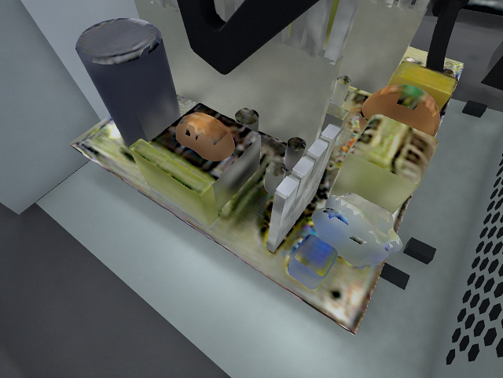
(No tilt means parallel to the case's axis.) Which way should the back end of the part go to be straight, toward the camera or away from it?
Away from the camera, by 2°.
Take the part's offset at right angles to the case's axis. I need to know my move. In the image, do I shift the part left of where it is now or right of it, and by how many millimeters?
Left of it, 6.2 mm
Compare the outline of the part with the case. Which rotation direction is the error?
Counterclockwise
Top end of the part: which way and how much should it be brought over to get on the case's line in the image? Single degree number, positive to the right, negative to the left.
-6°
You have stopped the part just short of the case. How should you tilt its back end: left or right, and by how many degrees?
Left, 6°
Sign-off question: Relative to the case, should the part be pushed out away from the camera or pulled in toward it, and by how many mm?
In toward the camera, 22.4 mm
